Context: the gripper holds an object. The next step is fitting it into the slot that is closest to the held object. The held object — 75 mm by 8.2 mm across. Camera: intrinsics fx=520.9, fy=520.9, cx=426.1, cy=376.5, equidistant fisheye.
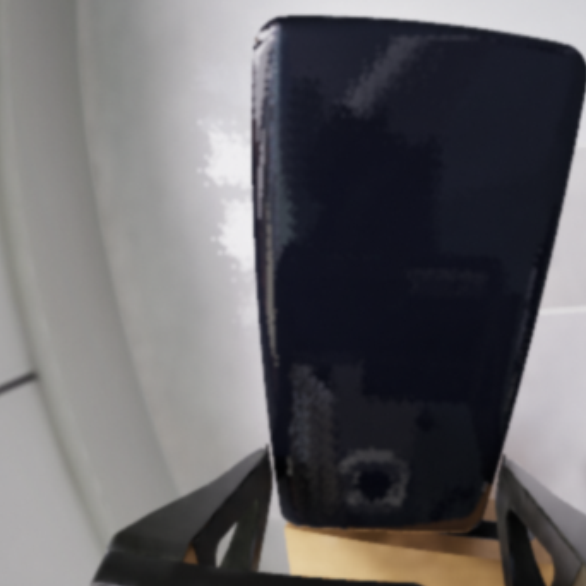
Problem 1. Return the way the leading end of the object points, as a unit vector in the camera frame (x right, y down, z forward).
[-0.10, 0.80, 0.59]

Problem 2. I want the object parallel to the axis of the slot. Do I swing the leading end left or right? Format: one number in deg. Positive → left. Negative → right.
-1

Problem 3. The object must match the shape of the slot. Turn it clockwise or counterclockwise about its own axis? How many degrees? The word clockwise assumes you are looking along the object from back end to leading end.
10° clockwise

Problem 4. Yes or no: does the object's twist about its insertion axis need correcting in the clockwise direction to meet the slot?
Yes

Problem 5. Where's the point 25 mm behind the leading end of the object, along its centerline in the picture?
(384, 482)

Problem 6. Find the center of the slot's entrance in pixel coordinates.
(424, 521)

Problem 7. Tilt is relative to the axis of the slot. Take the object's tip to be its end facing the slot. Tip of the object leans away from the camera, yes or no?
Yes

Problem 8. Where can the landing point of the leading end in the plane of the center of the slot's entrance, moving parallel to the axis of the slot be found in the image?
(381, 530)

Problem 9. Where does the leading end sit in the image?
(381, 526)

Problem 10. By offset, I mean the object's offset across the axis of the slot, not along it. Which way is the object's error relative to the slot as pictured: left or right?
Left

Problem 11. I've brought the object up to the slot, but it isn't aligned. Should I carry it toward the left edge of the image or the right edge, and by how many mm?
The right edge, 16.3 mm

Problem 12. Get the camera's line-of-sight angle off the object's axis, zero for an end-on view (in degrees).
37

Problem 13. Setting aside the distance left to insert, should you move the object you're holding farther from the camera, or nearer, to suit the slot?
Farther

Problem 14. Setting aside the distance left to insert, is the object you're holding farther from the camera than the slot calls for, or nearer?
Nearer

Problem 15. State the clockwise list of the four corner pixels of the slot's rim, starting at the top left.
(332, 499), (520, 525), (521, 542), (326, 515)

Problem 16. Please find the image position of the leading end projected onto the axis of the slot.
(425, 518)

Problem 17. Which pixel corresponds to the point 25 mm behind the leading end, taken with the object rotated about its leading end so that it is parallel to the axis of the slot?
(383, 477)
